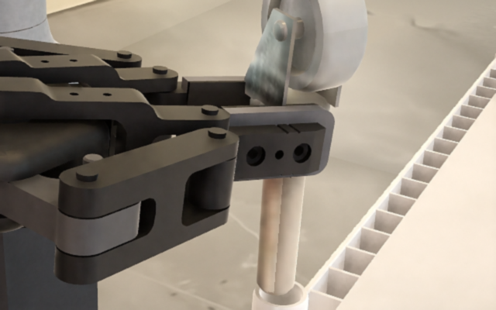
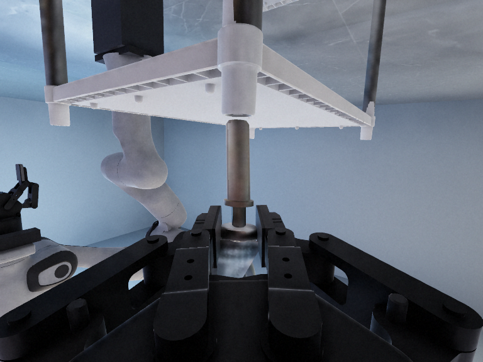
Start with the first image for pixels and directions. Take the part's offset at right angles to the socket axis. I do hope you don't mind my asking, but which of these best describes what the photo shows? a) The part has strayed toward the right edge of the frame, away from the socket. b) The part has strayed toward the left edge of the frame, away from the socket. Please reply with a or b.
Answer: b
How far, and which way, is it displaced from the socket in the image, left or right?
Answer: 2.6 mm left
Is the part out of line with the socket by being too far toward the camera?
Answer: Yes
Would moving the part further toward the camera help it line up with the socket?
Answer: No
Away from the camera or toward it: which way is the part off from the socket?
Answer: toward
